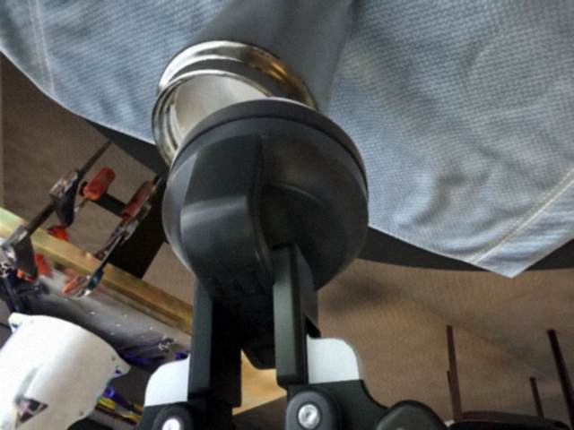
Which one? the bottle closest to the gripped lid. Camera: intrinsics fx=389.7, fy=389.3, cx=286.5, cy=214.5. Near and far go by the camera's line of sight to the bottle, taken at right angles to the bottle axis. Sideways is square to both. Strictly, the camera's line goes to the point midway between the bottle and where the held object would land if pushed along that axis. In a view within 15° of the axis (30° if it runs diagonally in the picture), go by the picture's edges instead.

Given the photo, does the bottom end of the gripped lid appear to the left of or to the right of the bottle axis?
Right
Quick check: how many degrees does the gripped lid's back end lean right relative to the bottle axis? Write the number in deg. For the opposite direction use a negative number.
7
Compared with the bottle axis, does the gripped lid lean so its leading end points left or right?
Left
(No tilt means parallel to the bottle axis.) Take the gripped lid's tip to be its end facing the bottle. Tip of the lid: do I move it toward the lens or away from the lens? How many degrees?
Toward the lens, 11°
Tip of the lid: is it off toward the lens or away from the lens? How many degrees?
Away from the lens, 11°
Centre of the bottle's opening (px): [225, 147]
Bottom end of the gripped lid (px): [271, 170]
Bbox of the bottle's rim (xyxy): [154, 76, 299, 202]
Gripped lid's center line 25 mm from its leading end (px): [268, 202]
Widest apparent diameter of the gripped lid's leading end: 152 px
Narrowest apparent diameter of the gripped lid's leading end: 131 px
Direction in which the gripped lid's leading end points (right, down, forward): [0.02, -0.60, 0.80]
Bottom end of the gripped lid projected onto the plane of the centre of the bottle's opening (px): [276, 157]
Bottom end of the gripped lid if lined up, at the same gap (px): [219, 159]
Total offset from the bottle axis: 24.4 mm
